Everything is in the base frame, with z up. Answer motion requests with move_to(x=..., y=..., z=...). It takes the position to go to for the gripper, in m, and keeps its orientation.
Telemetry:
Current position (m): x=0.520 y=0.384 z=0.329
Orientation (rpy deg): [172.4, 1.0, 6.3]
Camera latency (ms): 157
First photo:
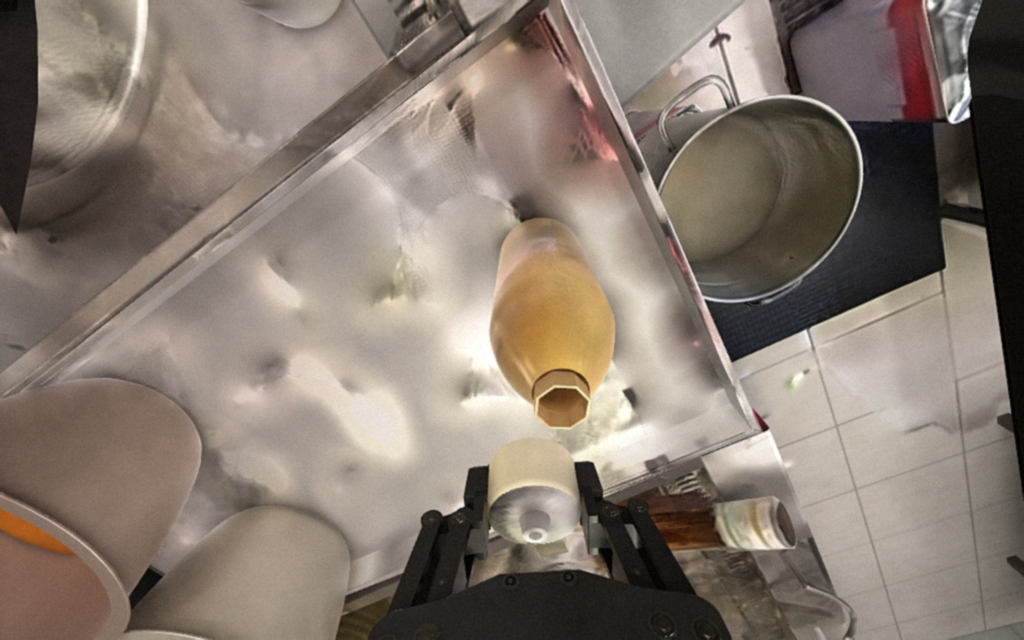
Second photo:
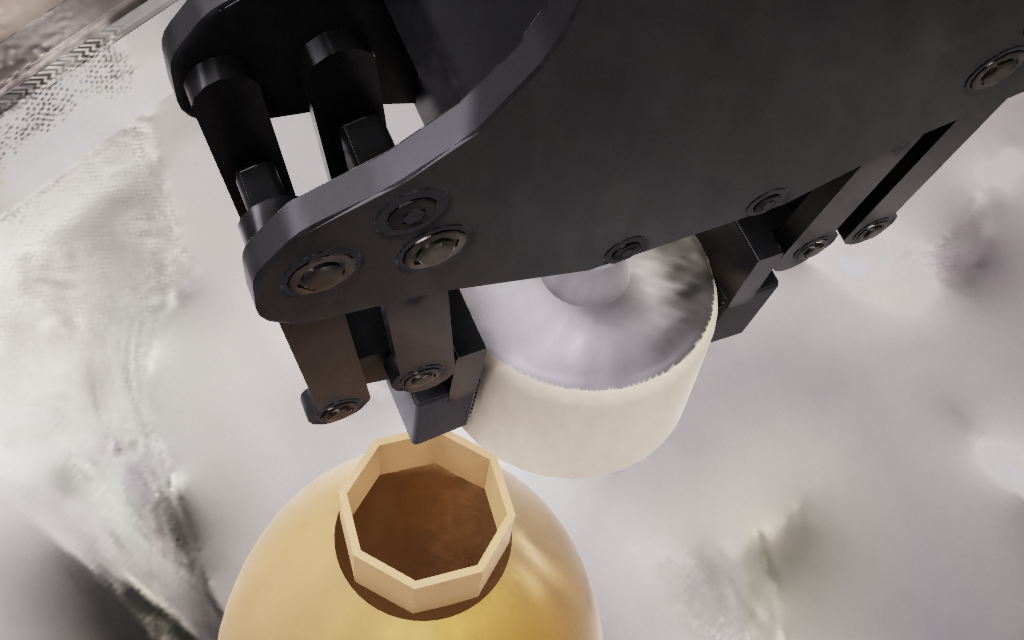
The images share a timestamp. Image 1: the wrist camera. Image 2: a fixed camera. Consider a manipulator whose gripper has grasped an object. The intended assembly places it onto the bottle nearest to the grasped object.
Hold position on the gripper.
move_to(x=0.520, y=0.384, z=0.329)
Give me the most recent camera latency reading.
157 ms
